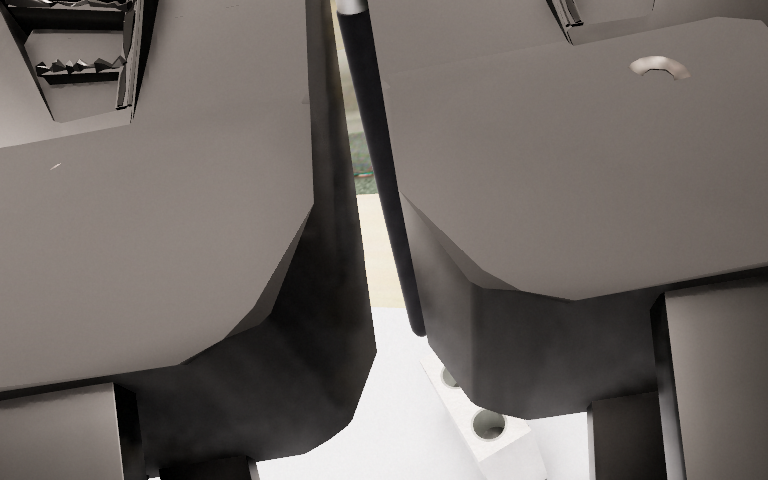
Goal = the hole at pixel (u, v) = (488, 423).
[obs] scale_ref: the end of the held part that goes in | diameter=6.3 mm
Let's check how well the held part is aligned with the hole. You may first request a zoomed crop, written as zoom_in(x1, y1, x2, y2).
zoom_in(320, 230, 570, 480)
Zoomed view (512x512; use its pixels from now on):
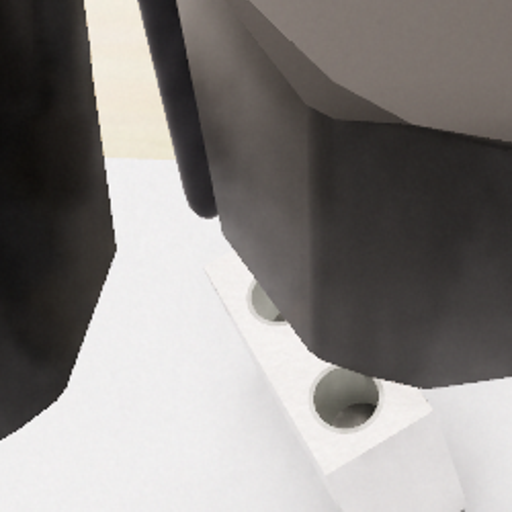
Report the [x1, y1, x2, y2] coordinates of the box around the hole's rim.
[313, 366, 379, 428]
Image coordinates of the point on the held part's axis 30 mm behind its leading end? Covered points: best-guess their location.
(181, 74)
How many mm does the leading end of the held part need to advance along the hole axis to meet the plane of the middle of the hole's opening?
37.7 mm
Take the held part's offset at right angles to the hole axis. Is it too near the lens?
No
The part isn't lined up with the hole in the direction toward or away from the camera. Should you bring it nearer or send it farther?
Nearer
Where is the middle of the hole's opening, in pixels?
(345, 397)
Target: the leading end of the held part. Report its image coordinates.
(209, 211)
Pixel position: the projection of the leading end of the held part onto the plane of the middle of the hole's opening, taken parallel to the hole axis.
(273, 338)
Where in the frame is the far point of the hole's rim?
(332, 369)
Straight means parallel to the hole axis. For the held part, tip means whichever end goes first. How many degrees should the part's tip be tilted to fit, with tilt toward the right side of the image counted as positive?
9°
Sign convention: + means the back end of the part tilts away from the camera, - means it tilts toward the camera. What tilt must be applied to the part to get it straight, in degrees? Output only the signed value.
+3
